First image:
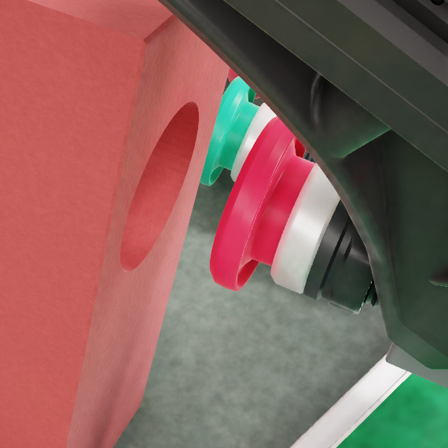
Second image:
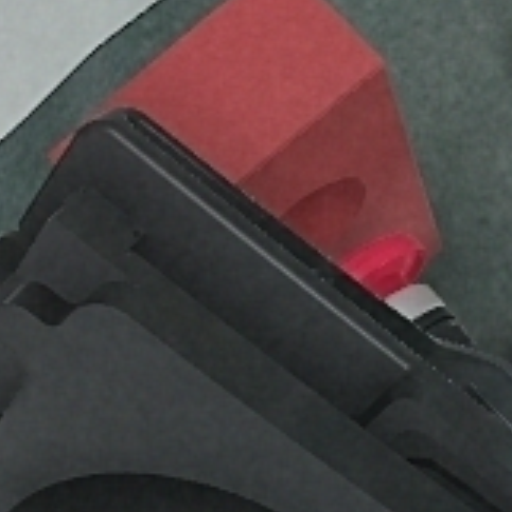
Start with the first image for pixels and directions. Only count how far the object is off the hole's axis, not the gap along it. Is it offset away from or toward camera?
Toward
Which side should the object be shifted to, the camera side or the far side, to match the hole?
The far side, 3.1 mm.
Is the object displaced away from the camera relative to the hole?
No
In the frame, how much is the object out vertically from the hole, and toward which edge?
4.9 mm, toward the top edge
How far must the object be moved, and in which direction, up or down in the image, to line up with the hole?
4.9 mm down
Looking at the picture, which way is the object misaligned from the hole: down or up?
Up
